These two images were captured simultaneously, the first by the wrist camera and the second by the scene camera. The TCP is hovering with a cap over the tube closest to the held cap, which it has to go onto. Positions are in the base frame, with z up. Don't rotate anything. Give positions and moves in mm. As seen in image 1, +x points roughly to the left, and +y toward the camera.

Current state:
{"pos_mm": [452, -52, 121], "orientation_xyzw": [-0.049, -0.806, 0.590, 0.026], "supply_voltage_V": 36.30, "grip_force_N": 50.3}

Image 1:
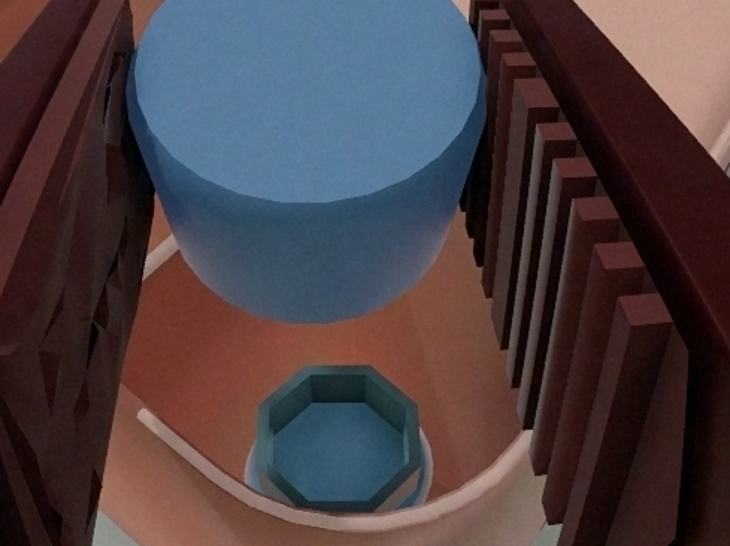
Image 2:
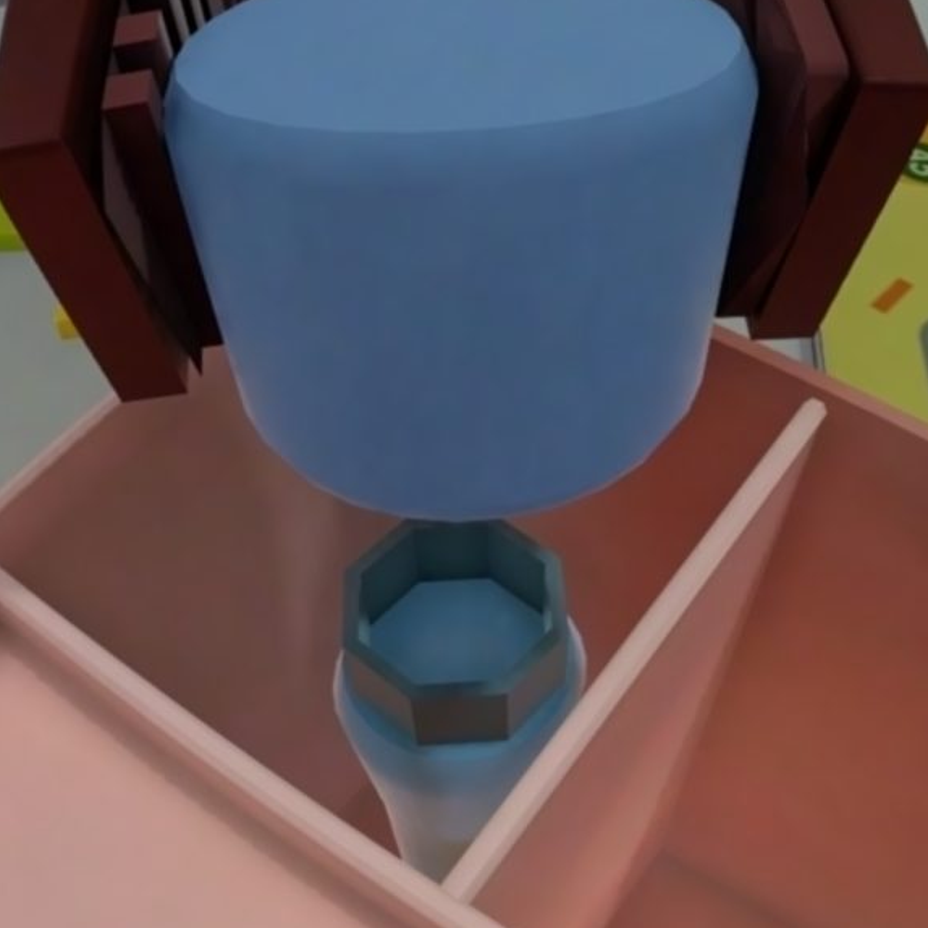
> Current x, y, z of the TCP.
[452, -52, 121]
